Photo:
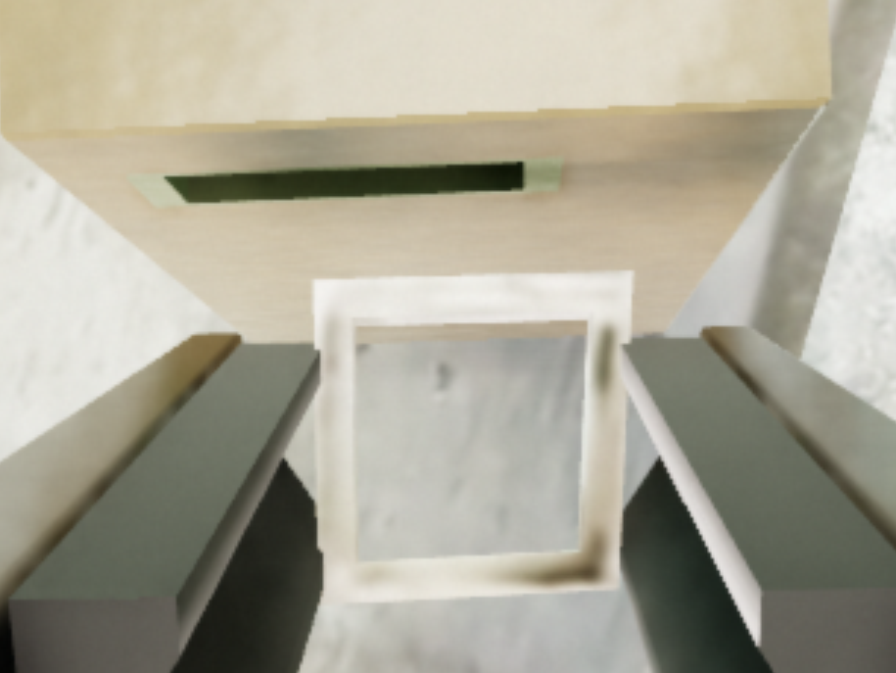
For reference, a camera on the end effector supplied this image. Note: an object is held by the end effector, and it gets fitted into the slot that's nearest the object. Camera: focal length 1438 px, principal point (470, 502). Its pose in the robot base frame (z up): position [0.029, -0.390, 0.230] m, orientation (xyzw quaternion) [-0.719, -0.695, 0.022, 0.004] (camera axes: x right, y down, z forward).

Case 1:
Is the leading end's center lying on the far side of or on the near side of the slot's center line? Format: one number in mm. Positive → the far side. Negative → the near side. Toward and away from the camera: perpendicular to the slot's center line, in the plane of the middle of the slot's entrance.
-3
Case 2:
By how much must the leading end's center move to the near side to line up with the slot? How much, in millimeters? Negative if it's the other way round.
-3
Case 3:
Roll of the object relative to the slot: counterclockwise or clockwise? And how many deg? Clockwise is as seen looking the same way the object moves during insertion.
Clockwise, 2°
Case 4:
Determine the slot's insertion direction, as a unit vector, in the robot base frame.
[-1.00, 0.00, 0.00]
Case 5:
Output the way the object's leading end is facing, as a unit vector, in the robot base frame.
[-1.00, 0.01, 0.03]
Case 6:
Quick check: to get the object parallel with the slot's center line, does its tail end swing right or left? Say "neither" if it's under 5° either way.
neither
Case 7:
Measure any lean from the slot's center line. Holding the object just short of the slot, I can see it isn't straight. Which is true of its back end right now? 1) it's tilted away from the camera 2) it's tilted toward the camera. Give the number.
1
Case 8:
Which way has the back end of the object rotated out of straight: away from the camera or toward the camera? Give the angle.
Away from the camera, 2°
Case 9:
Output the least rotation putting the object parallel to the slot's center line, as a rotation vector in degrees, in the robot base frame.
[0, -2, 0]
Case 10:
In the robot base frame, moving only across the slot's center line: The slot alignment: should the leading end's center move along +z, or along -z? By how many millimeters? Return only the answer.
-z, 3 mm
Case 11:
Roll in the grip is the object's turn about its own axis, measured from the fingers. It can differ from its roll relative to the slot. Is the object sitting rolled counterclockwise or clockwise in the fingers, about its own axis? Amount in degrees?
Clockwise, 1°
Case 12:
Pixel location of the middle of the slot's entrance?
(349, 183)
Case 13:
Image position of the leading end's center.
(472, 280)
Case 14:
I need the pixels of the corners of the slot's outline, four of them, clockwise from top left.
(162, 176), (525, 161), (524, 190), (187, 203)
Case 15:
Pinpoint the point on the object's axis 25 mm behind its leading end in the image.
(481, 561)
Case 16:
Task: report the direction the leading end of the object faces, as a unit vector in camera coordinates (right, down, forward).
[-0.03, -1.00, 0.00]
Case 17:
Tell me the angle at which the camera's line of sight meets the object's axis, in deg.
81°
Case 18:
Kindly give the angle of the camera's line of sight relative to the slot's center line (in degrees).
75°
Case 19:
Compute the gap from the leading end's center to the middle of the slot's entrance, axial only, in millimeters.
10 mm
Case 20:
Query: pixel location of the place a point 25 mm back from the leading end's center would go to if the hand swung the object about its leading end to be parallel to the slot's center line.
(482, 561)
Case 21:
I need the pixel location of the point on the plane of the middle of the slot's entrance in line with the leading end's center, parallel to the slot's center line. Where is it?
(469, 170)
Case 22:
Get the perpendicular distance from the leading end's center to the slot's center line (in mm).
11 mm
